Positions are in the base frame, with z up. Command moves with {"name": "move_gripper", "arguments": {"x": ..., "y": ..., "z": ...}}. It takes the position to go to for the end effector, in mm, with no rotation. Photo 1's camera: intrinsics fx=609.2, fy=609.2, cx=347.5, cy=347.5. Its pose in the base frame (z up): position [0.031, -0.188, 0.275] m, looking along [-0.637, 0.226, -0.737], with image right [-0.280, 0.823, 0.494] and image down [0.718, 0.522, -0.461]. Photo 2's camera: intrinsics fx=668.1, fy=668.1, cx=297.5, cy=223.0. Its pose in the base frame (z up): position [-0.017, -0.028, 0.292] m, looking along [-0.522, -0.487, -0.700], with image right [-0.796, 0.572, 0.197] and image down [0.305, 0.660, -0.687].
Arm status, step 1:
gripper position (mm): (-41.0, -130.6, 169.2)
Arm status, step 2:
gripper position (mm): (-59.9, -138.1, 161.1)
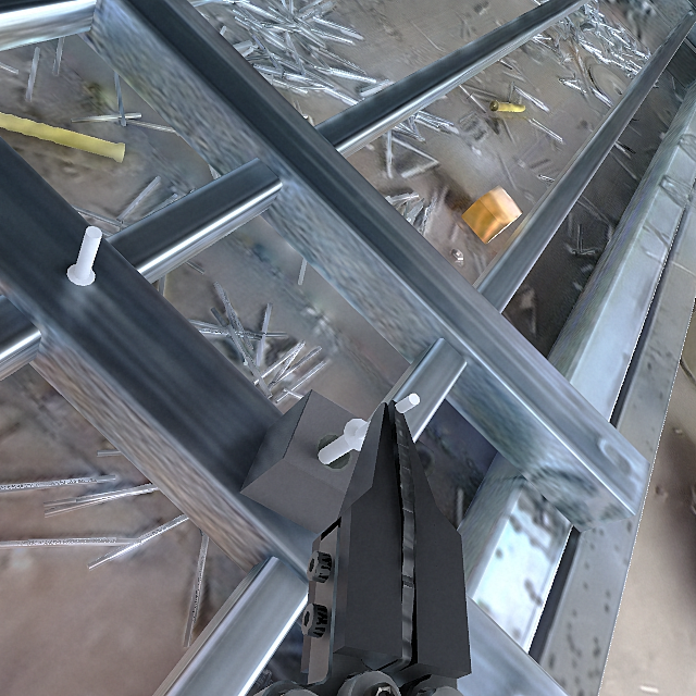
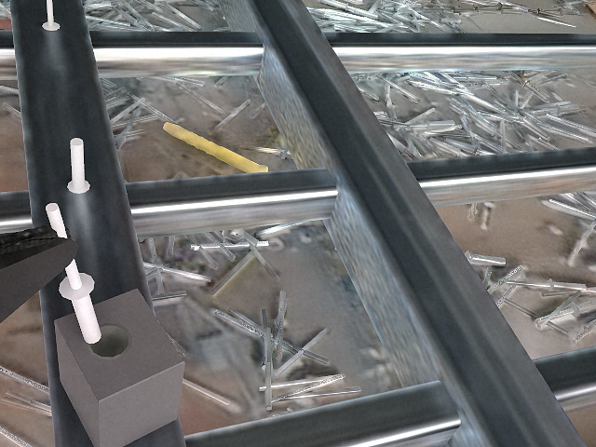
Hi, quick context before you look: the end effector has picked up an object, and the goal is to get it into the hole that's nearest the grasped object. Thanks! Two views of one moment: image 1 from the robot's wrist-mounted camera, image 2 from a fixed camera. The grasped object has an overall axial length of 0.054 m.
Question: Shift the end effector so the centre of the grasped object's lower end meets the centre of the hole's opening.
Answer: {"name": "move_gripper", "arguments": {"x": -63.7, "y": -135.5, "z": 159.5}}

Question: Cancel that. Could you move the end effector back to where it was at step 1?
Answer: {"name": "move_gripper", "arguments": {"x": -41.0, "y": -130.6, "z": 169.2}}
